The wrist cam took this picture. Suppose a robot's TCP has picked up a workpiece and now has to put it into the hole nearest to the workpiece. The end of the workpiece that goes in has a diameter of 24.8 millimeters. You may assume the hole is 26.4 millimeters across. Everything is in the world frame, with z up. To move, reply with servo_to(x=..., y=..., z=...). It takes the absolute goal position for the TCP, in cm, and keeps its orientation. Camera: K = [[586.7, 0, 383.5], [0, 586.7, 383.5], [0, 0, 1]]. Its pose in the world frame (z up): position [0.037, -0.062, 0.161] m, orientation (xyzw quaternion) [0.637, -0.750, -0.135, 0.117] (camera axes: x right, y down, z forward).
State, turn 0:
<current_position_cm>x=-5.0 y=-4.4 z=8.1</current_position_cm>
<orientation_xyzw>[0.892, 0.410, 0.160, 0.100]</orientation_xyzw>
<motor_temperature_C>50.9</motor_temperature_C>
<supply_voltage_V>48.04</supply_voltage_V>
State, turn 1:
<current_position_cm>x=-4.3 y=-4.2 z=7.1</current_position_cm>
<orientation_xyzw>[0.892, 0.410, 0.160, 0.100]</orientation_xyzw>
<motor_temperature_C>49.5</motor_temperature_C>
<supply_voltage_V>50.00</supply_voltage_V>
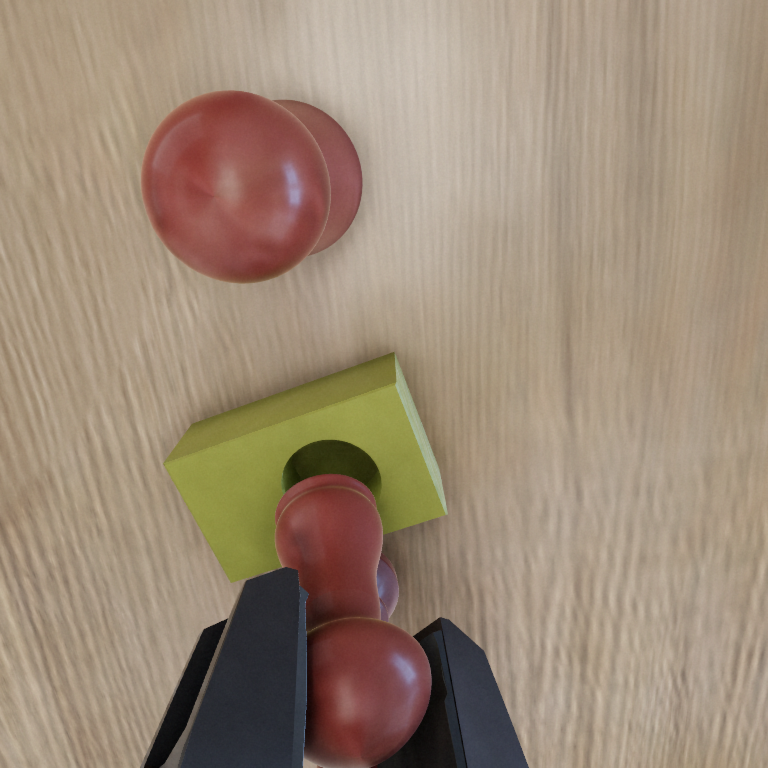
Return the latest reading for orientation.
[0.892, 0.410, 0.160, 0.100]

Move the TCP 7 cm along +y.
servo_to(x=-4.3, y=2.8, z=7.1)
